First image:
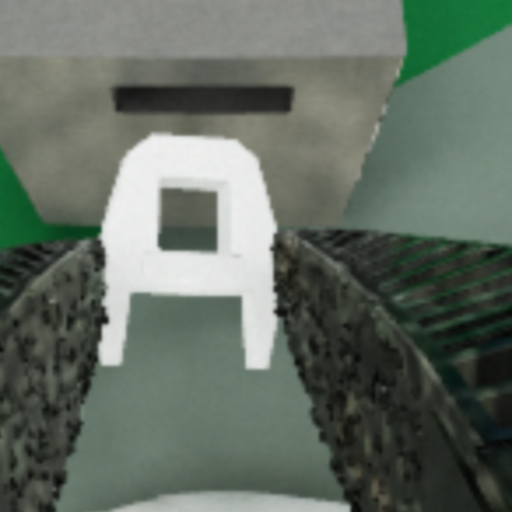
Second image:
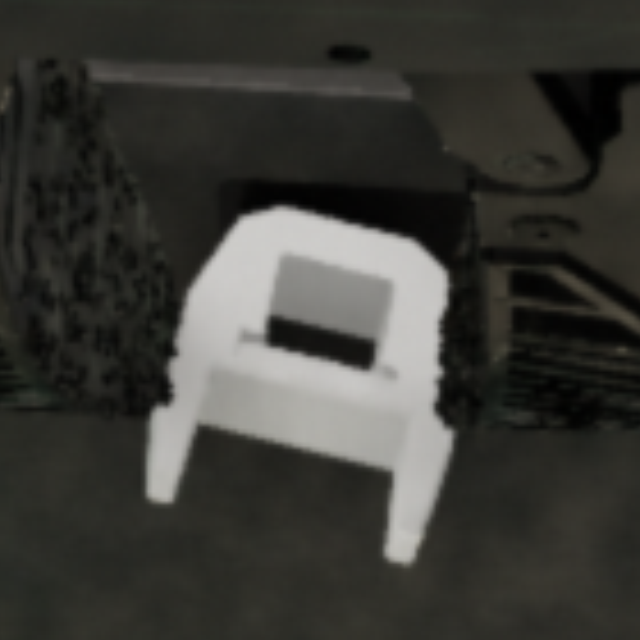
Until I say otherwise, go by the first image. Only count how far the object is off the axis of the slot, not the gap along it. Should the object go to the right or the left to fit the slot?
It should go to the right.
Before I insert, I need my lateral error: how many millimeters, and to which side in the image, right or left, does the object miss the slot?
2 mm, left
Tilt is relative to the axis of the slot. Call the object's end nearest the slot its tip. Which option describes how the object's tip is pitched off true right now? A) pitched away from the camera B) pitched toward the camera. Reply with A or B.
B
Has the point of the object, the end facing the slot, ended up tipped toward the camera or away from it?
Toward the camera
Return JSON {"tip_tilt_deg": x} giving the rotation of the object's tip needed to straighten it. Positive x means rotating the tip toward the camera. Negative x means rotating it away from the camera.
{"tip_tilt_deg": -7.2}
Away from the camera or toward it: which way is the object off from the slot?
toward
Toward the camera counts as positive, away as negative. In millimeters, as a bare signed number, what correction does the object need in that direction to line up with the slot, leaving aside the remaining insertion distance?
-4
